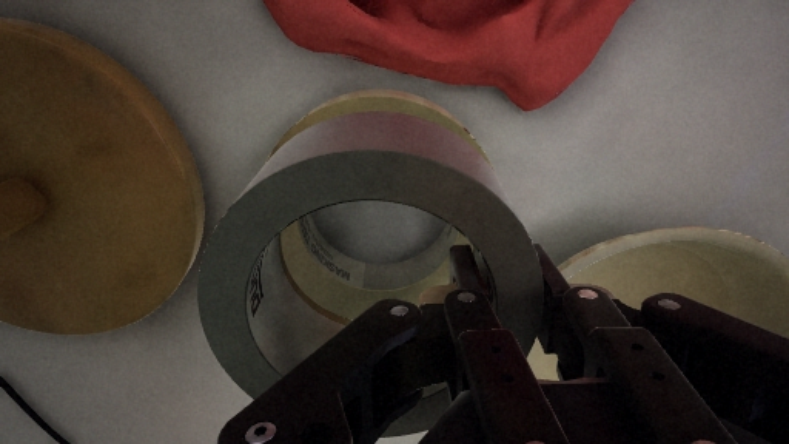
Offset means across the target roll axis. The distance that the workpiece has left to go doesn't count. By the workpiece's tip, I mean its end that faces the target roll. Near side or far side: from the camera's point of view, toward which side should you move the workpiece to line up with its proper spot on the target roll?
Far side

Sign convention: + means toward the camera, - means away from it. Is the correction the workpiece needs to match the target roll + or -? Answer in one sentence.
The correction is -.
